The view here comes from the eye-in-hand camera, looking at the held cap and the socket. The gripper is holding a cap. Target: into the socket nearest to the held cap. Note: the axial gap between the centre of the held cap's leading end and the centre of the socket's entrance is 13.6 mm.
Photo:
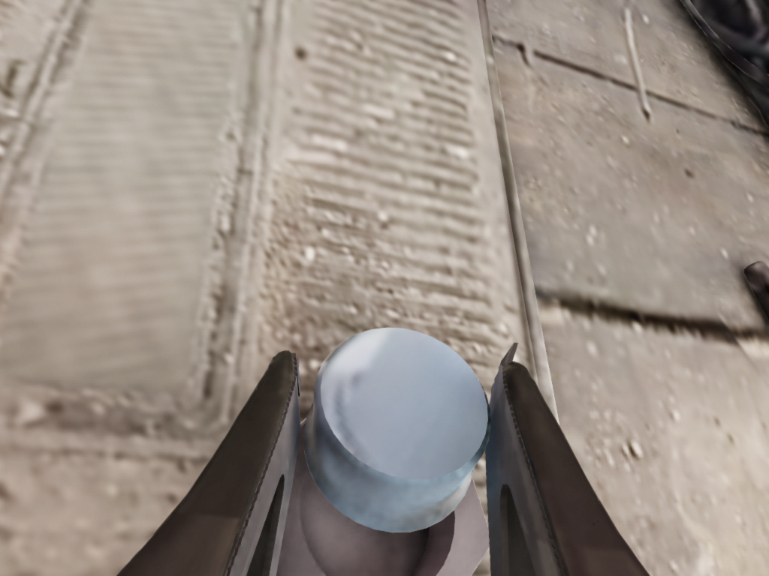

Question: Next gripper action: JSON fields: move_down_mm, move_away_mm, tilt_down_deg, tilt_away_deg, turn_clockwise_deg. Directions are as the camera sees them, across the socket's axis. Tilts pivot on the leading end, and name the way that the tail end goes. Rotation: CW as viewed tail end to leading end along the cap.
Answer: {"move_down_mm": 11.0, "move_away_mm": -0.2, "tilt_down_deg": 15, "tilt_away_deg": 6, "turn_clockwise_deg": 0}
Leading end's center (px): (389, 444)
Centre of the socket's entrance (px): (380, 507)
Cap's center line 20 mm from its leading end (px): (411, 396)
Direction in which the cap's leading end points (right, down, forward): [-0.19, 0.63, 0.76]
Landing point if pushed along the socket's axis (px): (365, 456)
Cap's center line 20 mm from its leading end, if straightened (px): (434, 422)
